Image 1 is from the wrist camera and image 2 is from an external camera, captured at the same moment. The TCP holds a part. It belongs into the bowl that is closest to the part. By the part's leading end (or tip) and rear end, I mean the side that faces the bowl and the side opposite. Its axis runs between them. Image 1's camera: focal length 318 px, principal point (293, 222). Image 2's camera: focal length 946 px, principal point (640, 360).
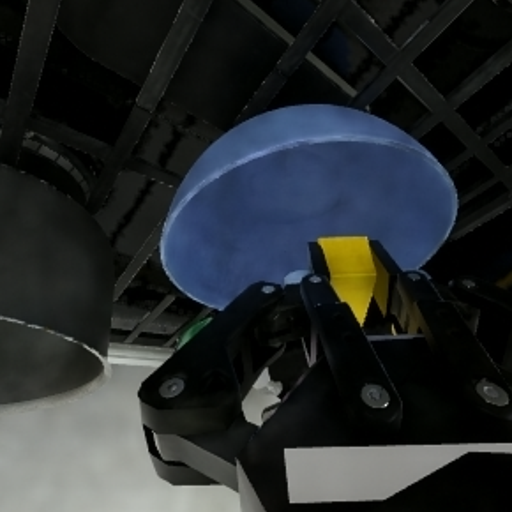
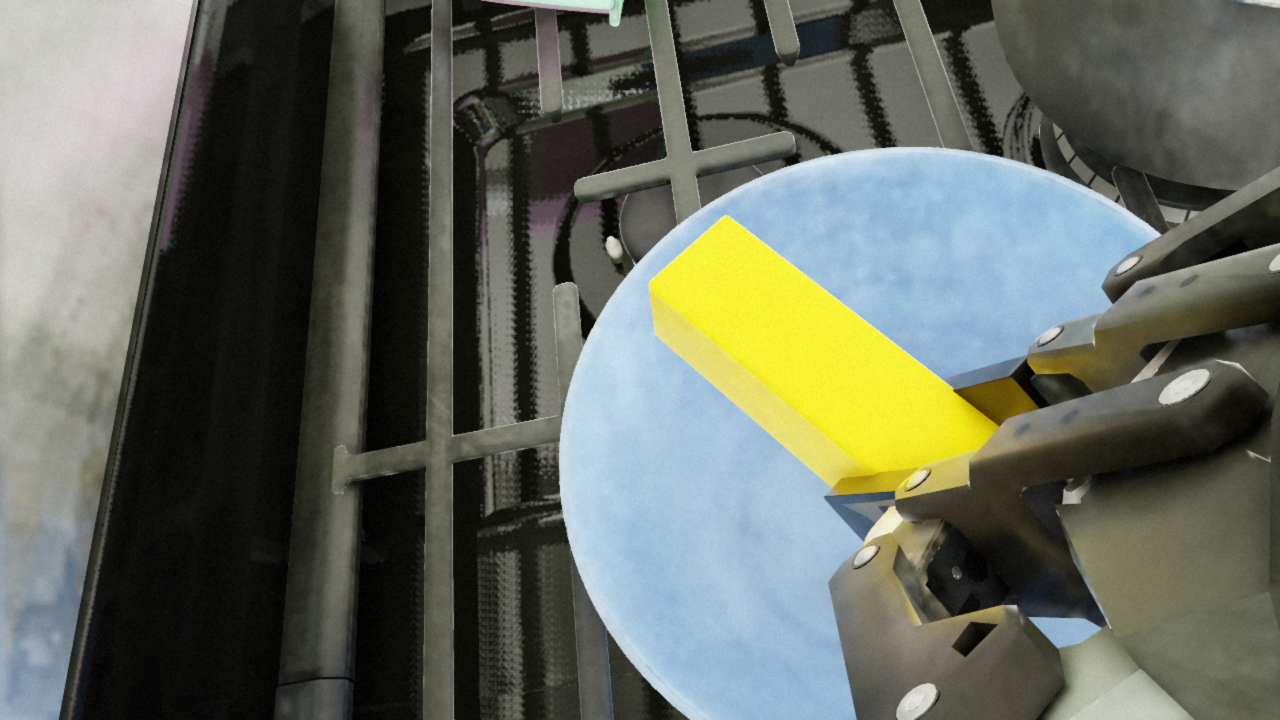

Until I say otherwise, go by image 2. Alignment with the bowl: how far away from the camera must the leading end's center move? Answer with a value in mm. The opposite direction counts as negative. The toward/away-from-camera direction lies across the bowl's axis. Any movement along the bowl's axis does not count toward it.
-0.1

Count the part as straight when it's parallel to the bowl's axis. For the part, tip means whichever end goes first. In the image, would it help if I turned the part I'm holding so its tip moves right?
Yes

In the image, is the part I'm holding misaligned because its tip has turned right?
No

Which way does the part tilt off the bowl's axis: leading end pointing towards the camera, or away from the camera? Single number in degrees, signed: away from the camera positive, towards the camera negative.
1
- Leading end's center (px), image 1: (334, 282)
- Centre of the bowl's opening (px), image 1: (312, 254)
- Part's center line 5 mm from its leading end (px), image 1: (335, 289)
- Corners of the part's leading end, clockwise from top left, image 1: (317, 237), (367, 235), (346, 316), (309, 318)
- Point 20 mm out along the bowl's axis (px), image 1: (319, 284)
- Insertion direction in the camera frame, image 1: [-0.14, -0.76, 0.63]
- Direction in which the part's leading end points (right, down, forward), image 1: [-0.06, -0.69, 0.72]
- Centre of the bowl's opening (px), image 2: (886, 421)
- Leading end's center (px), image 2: (811, 402)
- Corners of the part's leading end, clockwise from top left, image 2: (653, 334), (725, 269), (986, 477), (912, 559)
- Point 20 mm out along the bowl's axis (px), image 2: (887, 386)
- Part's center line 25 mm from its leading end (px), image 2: (821, 355)
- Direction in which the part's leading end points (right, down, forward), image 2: [0.08, 0.44, 0.89]
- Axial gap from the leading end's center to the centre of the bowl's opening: 13.0 mm
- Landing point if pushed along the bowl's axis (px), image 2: (814, 424)
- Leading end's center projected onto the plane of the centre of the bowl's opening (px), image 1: (329, 264)
